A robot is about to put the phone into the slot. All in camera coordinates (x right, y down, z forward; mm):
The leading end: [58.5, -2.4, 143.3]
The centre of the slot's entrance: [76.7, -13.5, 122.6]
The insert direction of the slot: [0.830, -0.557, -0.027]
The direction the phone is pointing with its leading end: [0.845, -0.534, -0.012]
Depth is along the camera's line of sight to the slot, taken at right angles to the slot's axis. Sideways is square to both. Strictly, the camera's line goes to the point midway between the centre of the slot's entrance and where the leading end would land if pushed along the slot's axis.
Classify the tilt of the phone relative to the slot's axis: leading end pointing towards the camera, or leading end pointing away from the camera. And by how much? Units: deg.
Away, 1°
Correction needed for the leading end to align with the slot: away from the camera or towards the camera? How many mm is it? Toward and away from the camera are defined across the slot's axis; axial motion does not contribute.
Towards, 19.4 mm
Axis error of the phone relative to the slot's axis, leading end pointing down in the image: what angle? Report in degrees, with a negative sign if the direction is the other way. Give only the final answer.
1
